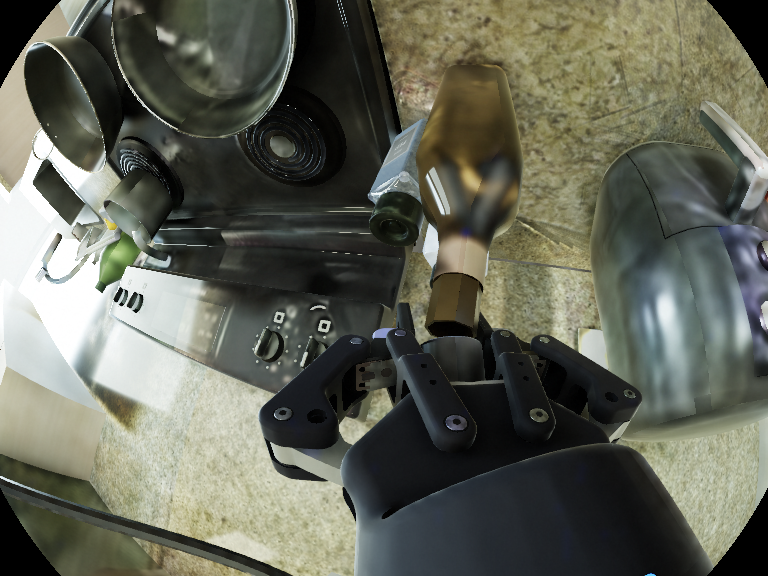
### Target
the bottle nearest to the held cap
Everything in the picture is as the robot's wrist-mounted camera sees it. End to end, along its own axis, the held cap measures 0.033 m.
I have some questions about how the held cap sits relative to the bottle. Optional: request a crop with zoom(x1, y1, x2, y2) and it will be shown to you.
zoom(410, 300, 530, 420)
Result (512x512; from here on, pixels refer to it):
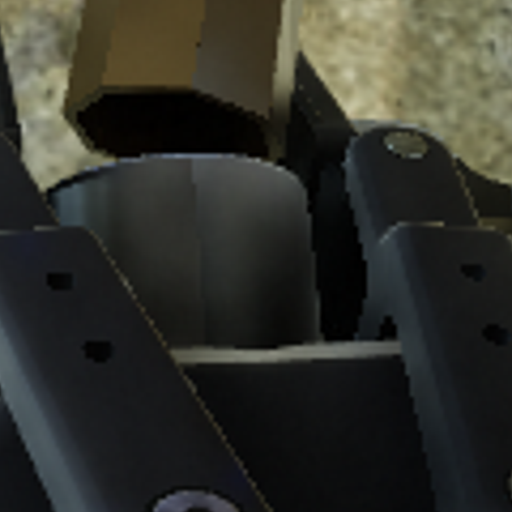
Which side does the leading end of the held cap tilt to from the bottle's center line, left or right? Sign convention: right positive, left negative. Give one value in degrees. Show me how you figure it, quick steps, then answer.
Leading end at [166, 200]
10 mm back along its center line: [172, 288]
If it were straight, that would be at [150, 286]
The difference has a component of 21.9 px right
At about 9.3 px/mm, that's 21.9 / 9.3 = 2.4 mm
Its rear end leans asin(2.4 / 10) = 14° that way, so its leading end points left
Answer: -14
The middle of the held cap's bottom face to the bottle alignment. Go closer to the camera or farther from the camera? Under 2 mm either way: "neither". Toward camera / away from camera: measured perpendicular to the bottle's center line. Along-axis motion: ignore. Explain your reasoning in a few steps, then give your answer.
Leading end at [166, 200], bottle at [173, 135]
Gap along the axis ≈ 7.8 mm
Pushed straight on, it lands at [177, 136]
Its miss has a component of 0.1 px closer to the camera
Scale that way ≈ 3.6 px/mm
Offset = 0.1 / 3.6 = 0.0 mm
Answer: neither
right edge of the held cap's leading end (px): [303, 191]
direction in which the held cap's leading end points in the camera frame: [0.02, -0.86, 0.52]
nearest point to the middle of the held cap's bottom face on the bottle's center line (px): [161, 199]
